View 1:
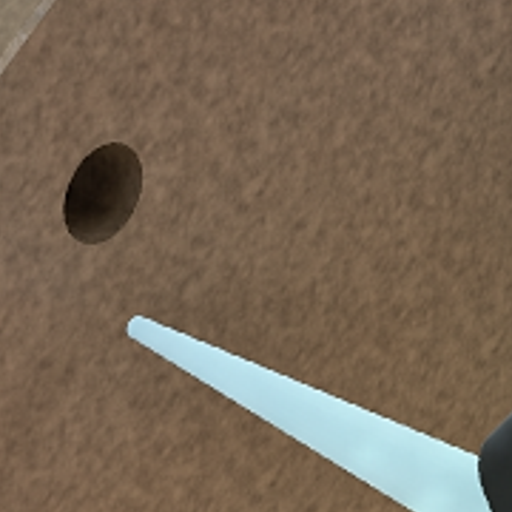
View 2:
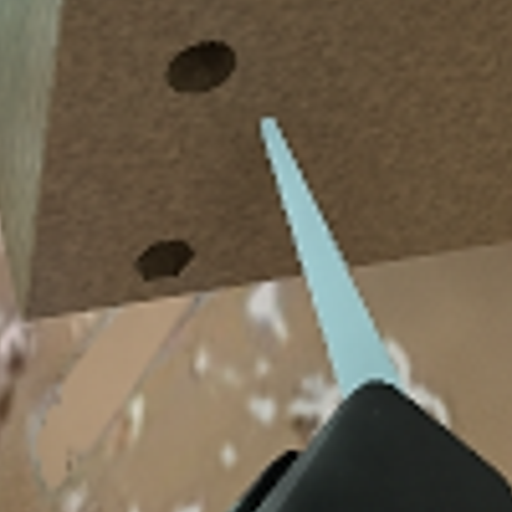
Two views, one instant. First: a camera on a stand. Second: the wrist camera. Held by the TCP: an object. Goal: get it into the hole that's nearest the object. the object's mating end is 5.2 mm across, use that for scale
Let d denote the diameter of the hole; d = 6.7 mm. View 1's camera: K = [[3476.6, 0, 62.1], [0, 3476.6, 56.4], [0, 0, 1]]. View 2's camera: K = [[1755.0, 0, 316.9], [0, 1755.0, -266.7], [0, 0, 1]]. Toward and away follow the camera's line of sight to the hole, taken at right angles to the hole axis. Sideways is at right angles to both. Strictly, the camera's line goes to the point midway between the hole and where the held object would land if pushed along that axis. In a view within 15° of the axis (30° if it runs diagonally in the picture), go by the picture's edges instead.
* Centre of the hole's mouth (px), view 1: (103, 193)
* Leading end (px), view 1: (135, 326)
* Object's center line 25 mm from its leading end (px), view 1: (434, 480)
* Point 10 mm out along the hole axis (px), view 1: (217, 247)
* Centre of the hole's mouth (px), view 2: (201, 68)
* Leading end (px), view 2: (267, 122)
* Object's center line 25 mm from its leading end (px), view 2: (357, 353)
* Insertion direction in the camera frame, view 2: [-0.31, -0.58, 0.75]
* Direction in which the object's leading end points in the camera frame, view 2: [-0.31, -0.58, 0.75]
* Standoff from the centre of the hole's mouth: 3.0 mm
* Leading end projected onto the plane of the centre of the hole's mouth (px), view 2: (258, 98)
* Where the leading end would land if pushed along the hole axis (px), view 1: (102, 309)
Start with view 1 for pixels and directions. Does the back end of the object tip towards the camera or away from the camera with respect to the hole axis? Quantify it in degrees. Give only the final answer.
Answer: 0°
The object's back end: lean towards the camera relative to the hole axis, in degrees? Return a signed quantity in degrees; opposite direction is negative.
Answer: 0
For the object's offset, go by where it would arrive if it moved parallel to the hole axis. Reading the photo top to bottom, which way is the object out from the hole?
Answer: Toward the bottom
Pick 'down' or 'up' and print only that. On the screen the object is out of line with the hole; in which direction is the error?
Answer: down
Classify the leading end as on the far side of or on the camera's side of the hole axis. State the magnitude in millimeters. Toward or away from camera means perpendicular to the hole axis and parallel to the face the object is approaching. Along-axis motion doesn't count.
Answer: Far side, 4.8 mm
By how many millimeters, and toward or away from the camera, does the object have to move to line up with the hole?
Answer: 4.8 mm toward the camera.
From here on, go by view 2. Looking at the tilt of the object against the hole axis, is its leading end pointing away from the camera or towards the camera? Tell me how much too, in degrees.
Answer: 0°
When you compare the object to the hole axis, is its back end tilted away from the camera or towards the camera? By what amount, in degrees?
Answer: 0°
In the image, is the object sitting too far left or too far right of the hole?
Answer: Right
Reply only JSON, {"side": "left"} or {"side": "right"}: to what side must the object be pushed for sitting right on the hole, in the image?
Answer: {"side": "left"}
